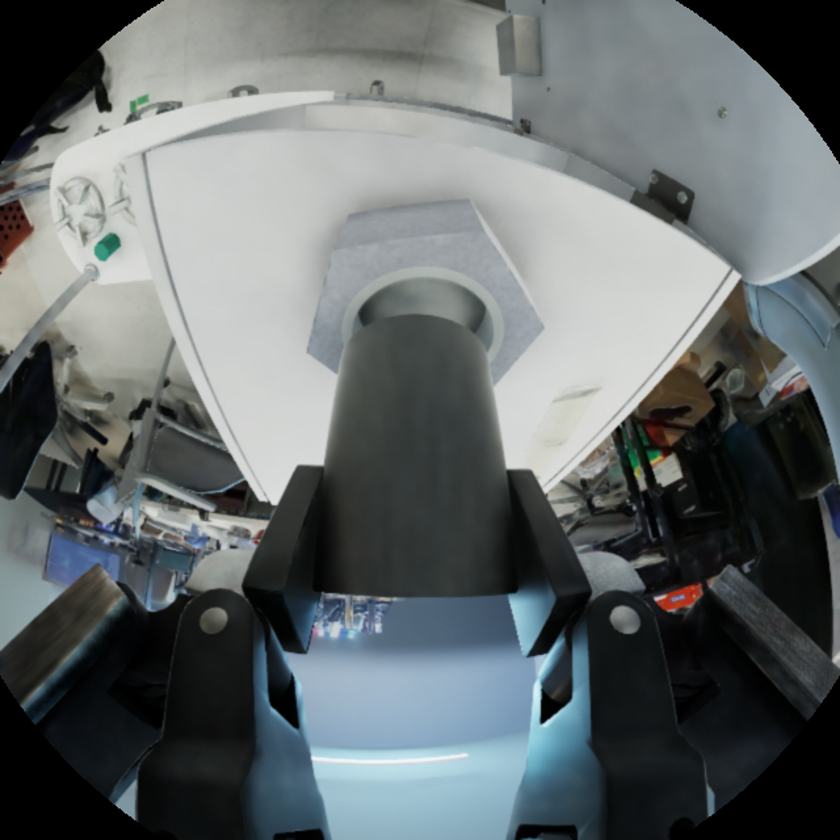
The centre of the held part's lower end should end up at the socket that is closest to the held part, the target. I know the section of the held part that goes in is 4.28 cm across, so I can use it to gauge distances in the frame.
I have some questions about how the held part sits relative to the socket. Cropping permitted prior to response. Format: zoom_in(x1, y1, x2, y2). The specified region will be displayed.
zoom_in(170, 210, 620, 660)
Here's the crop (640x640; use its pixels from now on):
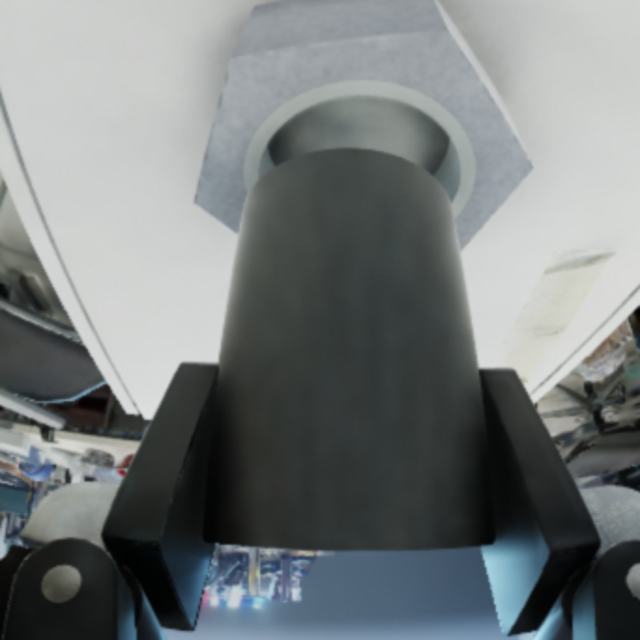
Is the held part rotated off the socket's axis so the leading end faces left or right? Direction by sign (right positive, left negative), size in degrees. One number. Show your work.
Leading end at [347, 222]
50 mm back along its center line: [348, 475]
If it were straight, that would be at [351, 469]
The difference has a component of 3.4 px left
At about 6.59 px/mm, that's 3.4 / 6.59 = 0.5 mm
Its tail end leans asin(0.5 / 50) = 1° that way, so its leading end points right
Answer: 1
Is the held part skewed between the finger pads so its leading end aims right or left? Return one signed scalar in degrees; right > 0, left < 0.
-1
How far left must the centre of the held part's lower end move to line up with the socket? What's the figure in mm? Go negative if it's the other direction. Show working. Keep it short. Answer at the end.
Leading end at [347, 222], socket at [360, 182]
Gap along the axis ≈ 11.3 mm
Pushed straight in, it lands at [347, 185]
Its miss has a component of 13.0 px left
Scale that way ≈ 4.59 px/mm
Offset = 13.0 / 4.59 = 2.8 mm
Answer: -2.8
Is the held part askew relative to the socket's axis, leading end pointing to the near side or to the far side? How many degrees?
Near side, 5°
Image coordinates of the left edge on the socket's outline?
[259, 186]
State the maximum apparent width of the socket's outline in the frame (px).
202 px
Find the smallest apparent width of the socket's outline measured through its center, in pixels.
153 px
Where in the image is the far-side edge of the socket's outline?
[361, 249]
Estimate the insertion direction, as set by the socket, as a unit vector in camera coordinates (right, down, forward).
[-0.02, -0.81, 0.58]
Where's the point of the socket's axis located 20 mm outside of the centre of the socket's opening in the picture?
[362, 251]
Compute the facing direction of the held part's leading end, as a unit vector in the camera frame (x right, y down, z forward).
[-0.01, -0.87, 0.50]
